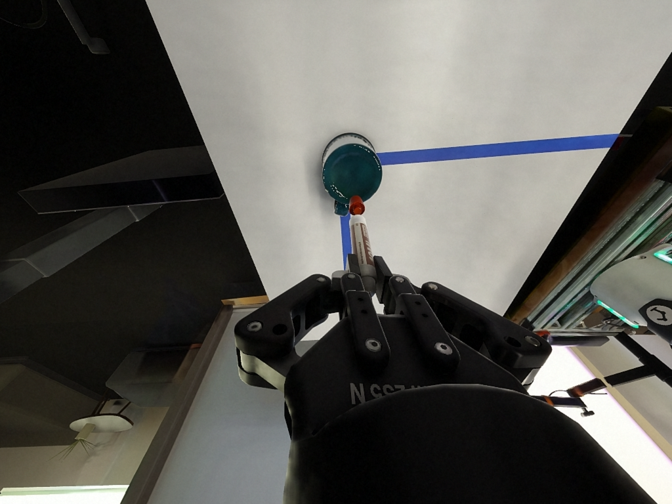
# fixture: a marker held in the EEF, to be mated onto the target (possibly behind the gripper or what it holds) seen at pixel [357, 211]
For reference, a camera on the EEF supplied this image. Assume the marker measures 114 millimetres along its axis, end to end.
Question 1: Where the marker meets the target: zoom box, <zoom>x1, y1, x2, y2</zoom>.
<zoom>300, 170, 400, 270</zoom>
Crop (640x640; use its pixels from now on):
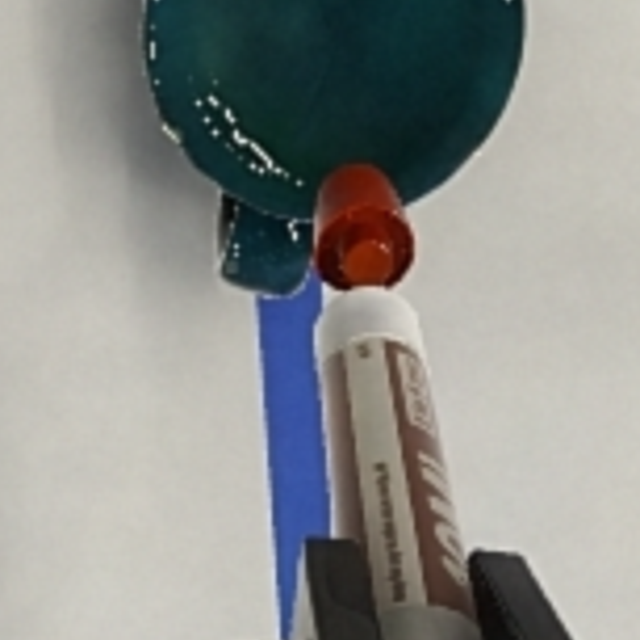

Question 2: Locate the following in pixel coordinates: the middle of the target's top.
(368, 265)

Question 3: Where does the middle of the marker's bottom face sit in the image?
(366, 332)

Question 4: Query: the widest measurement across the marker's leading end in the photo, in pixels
105 px

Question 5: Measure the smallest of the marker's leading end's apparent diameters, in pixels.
91 px

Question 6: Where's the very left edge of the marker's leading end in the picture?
(315, 343)

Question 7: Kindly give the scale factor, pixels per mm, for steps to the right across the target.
5.6

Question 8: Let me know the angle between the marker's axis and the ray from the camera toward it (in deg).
29 degrees

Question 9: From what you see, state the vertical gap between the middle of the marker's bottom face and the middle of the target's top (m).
0.0164 m

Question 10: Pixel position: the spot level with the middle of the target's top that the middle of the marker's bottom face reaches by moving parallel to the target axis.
(358, 288)

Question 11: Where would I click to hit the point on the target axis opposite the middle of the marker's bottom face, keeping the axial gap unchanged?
(376, 308)

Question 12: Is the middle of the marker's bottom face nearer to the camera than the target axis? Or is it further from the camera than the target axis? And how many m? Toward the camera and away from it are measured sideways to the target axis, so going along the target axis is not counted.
Further, 0.0040 m

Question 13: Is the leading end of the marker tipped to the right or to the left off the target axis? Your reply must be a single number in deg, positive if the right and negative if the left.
1
